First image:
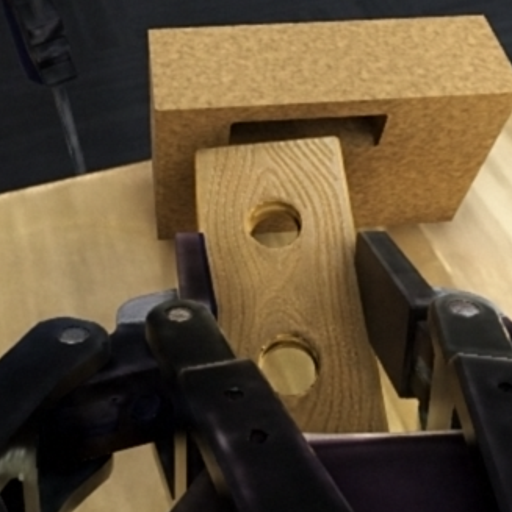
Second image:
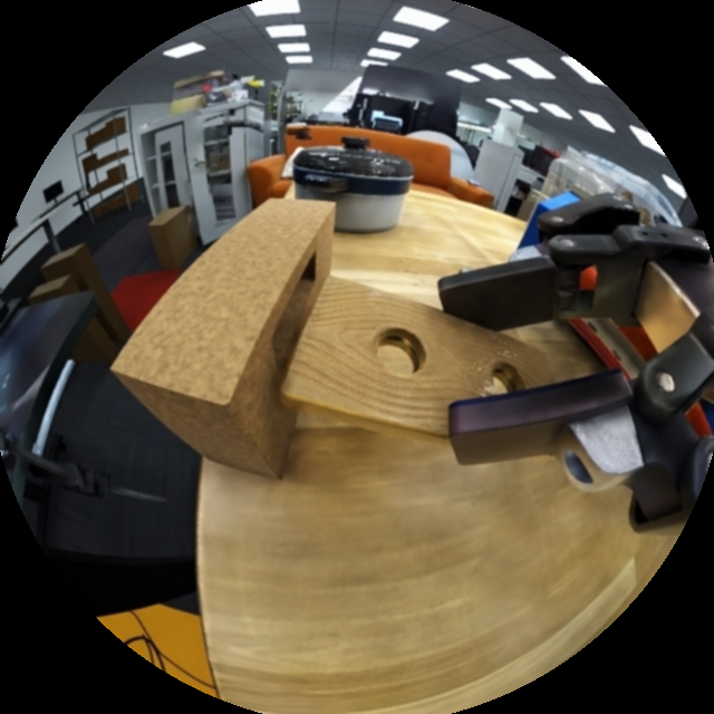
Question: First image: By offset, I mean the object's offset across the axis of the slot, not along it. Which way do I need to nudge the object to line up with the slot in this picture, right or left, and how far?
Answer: Right, 12.1 mm
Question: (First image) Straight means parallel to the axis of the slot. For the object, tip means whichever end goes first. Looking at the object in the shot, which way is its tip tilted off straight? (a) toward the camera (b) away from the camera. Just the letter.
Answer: a
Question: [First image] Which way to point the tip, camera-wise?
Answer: Away from the camera.
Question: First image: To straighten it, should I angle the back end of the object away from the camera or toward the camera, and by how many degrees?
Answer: Toward the camera, 4.3 degrees
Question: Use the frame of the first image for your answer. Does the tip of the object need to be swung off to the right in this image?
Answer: No.
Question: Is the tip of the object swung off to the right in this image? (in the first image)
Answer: Yes.
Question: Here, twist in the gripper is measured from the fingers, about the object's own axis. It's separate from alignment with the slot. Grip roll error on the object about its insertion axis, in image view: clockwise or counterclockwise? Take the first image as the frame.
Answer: counterclockwise
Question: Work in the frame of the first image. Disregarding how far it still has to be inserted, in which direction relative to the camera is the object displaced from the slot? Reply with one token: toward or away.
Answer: toward
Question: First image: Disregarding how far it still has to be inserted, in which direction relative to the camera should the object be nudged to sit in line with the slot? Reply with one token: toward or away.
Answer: away
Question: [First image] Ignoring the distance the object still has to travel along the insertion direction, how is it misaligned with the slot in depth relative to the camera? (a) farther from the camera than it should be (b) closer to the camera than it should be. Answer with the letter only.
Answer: b
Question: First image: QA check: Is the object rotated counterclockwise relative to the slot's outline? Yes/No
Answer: Yes
